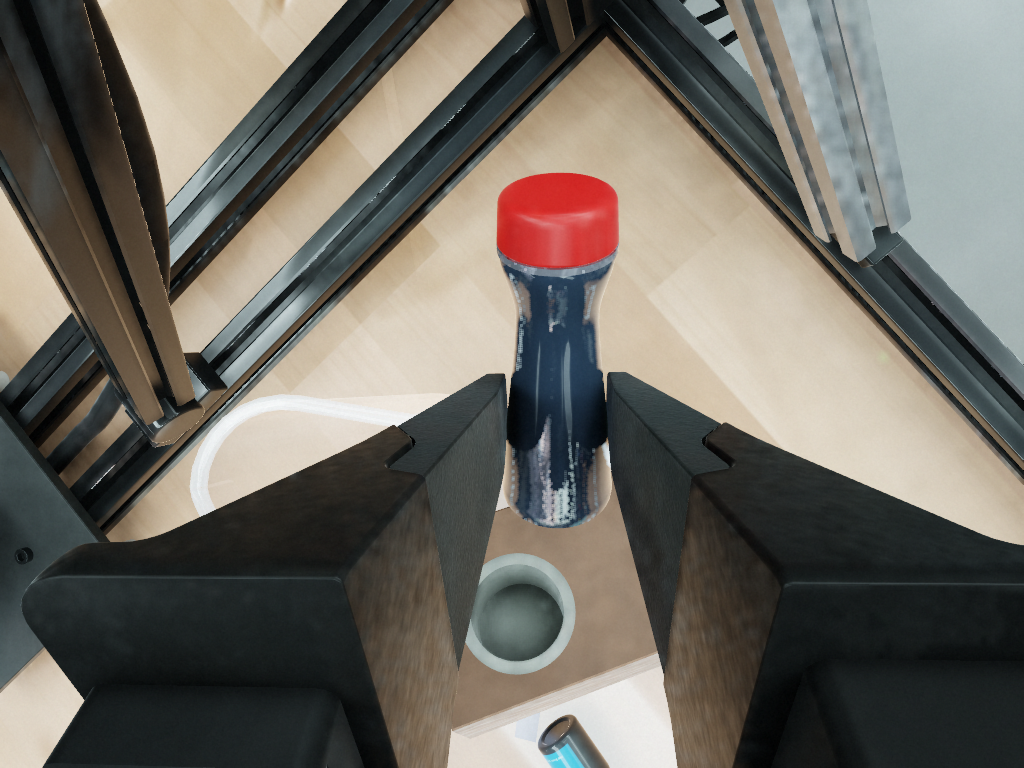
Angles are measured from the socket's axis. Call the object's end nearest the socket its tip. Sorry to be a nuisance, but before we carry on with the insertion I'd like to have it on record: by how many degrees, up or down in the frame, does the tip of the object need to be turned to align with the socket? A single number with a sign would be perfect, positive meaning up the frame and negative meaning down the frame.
+20°
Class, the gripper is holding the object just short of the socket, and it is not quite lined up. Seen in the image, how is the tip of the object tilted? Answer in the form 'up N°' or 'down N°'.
down 20°
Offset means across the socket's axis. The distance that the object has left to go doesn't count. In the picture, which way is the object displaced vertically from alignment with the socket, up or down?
Up
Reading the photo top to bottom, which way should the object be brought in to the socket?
Toward the bottom
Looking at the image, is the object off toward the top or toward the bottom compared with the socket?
It's off toward the top of the image.
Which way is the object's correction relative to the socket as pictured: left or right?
Left
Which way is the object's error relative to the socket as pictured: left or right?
Right
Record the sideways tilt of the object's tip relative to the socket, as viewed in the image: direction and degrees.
Left, 2°
